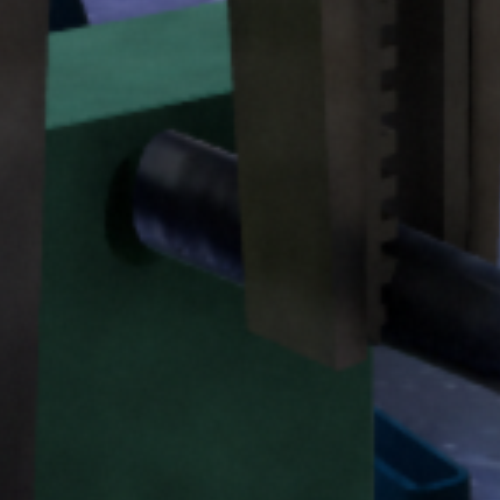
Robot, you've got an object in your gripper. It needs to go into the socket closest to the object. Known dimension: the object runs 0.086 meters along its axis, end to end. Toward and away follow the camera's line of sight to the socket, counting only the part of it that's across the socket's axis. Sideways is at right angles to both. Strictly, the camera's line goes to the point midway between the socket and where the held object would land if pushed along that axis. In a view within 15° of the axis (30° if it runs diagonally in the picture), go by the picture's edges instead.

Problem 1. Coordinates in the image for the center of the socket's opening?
(144, 207)

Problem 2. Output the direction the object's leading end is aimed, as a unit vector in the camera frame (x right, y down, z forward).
[-0.70, -0.32, 0.64]

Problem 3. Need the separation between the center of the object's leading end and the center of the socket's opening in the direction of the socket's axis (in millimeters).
7.8

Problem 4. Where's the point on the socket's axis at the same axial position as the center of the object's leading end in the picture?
(180, 232)

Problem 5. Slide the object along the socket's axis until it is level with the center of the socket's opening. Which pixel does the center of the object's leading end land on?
(125, 164)

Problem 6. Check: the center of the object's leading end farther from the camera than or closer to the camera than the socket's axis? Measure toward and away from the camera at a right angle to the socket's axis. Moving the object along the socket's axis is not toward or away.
closer

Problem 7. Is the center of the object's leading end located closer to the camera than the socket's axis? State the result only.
yes

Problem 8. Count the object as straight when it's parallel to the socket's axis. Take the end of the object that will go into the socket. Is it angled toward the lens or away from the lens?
Toward the lens

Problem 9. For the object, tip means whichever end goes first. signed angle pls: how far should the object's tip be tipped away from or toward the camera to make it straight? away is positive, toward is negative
+9°

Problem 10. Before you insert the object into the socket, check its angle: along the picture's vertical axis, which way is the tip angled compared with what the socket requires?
Down
